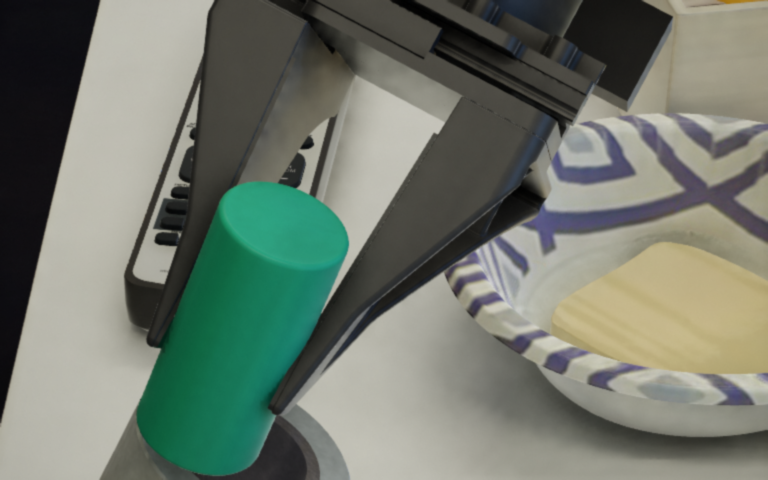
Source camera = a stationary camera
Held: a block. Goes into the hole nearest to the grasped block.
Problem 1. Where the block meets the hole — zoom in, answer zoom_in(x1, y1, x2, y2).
zoom_in(0, 60, 420, 480)
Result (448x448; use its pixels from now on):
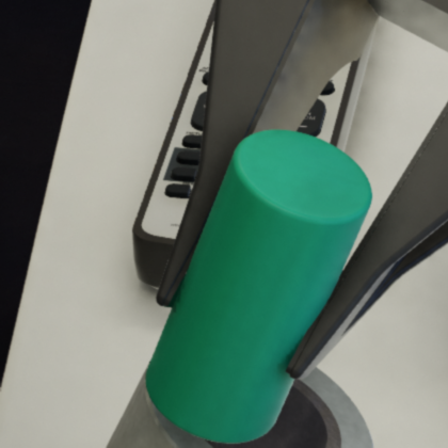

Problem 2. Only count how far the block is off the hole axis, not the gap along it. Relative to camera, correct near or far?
Far

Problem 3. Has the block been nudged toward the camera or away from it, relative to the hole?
Toward it

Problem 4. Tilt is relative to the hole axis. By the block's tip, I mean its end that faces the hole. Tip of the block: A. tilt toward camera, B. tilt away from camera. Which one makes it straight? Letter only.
A

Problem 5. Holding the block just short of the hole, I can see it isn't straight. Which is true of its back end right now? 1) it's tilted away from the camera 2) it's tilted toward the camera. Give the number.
2
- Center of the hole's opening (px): (261, 416)
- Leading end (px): (210, 397)
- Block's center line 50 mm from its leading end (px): (285, 216)
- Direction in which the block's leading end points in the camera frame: [-0.34, 0.76, 0.55]
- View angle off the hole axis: 53 degrees
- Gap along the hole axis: 10.9 mm
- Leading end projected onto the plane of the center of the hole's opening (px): (191, 433)
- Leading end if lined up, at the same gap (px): (281, 380)
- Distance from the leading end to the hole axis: 20.7 mm
